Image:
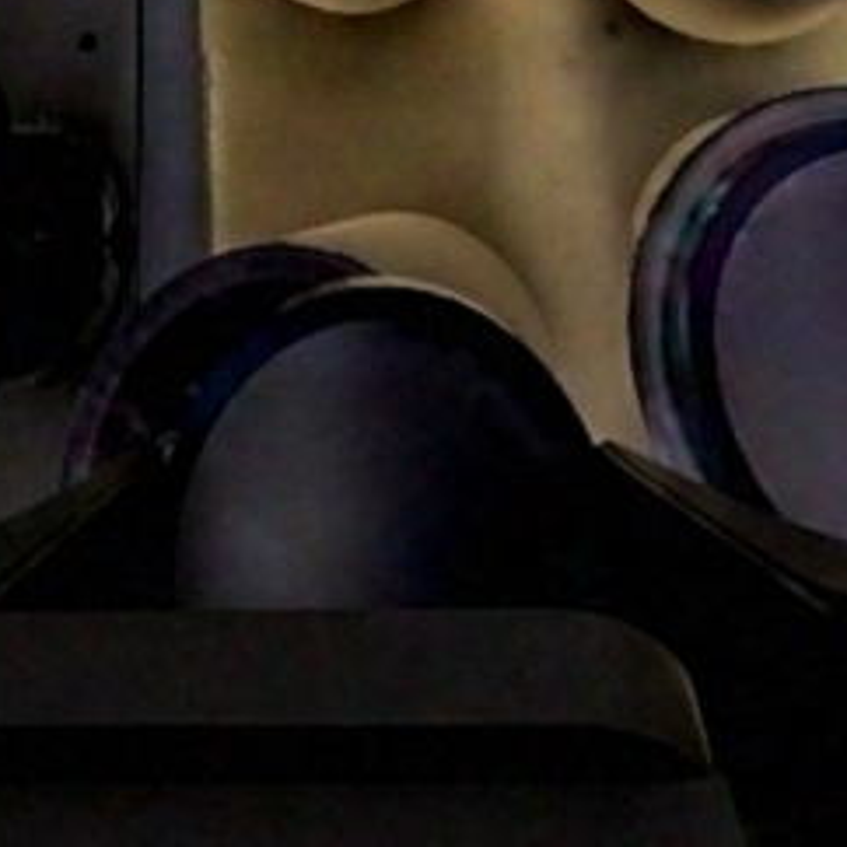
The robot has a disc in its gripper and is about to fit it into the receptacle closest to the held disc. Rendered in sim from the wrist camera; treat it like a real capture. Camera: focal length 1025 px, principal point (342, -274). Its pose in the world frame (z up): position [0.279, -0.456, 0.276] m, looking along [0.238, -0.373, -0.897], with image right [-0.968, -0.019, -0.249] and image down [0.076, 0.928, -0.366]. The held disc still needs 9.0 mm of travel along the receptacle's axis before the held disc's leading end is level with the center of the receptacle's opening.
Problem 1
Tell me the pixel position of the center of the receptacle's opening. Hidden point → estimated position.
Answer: (273, 517)

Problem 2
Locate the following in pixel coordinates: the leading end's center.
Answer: (381, 515)

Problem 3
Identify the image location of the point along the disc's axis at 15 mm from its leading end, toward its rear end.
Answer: (385, 553)

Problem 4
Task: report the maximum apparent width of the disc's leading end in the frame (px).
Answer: 524 px

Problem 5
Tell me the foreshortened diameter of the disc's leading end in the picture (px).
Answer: 426 px

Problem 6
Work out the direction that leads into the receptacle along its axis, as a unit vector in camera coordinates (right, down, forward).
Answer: [0.25, 0.37, 0.90]

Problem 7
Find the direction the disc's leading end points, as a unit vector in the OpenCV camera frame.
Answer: [0.00, 0.40, 0.92]

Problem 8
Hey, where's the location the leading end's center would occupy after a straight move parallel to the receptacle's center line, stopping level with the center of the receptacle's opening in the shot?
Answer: (395, 495)

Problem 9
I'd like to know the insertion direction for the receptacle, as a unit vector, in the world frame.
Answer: [0.00, 0.00, -1.00]

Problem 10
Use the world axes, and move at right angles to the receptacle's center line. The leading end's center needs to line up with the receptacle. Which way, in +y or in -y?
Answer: +y

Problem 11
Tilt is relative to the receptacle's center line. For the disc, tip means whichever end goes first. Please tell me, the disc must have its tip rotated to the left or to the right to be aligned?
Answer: To the right.

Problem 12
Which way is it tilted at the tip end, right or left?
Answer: left

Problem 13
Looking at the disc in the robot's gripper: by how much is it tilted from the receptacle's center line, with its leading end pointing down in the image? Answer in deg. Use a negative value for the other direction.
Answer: +1

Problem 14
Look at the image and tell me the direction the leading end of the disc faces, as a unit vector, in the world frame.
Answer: [0.24, 0.02, -0.97]

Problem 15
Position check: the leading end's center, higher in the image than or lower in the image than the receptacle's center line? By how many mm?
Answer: higher, 3.9 mm

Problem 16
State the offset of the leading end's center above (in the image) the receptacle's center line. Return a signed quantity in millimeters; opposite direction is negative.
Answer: +3.9

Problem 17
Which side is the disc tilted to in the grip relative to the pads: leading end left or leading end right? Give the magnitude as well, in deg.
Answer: 0°
